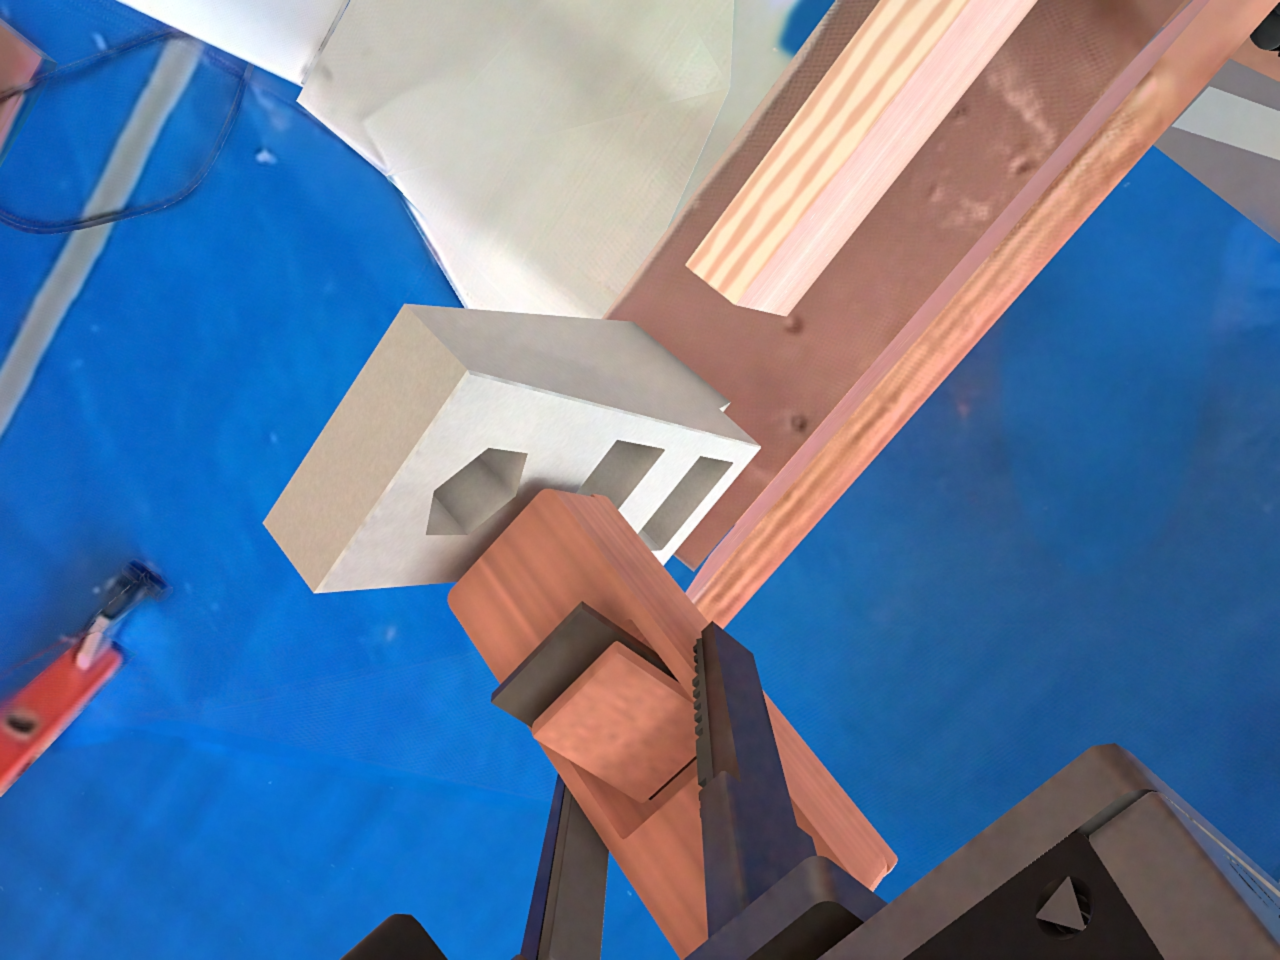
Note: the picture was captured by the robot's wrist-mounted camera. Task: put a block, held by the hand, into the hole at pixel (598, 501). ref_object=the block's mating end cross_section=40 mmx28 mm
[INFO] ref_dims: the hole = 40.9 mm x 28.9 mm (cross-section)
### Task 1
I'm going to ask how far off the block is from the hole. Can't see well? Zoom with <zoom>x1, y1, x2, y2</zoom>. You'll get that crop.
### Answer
<zoom>180, 360, 780, 960</zoom>
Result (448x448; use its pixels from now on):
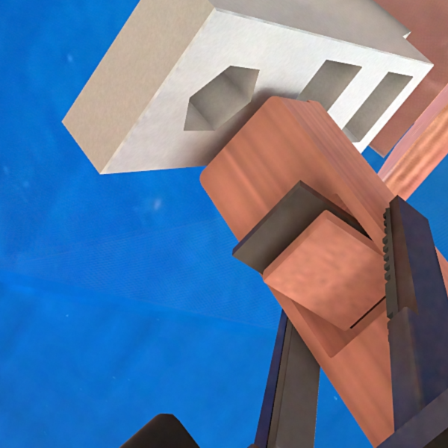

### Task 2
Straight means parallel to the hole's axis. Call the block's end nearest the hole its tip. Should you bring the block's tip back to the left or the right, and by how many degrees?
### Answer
The left, 5°

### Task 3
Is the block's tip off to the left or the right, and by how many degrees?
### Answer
The right, 5°

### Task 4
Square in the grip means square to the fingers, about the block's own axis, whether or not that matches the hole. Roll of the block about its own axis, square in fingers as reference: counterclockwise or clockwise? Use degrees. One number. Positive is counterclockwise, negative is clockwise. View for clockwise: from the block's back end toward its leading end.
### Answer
-1

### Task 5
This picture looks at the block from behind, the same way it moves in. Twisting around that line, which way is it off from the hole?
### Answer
Clockwise.

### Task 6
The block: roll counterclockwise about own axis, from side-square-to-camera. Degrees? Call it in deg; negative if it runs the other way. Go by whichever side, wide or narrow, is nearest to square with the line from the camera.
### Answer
26

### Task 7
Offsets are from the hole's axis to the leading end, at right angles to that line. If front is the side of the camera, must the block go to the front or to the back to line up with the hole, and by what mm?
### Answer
To the back, 19.9 mm.

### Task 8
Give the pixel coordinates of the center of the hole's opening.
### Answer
(312, 105)

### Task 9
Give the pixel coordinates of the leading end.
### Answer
(259, 137)

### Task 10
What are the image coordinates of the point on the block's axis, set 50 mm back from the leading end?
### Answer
(347, 257)

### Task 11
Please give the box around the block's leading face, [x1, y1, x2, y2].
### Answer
[196, 91, 319, 177]

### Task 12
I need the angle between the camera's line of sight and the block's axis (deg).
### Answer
65°

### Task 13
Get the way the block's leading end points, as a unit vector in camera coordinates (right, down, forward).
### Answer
[-0.59, -0.70, 0.40]

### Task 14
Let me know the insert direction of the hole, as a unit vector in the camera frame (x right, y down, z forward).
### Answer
[-0.66, -0.65, 0.38]

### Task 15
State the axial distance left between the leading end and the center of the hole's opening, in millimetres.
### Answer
4.1 mm

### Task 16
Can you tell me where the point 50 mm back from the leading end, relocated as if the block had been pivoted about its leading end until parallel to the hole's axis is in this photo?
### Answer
(358, 248)

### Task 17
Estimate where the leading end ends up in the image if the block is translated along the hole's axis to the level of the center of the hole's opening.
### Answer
(252, 129)
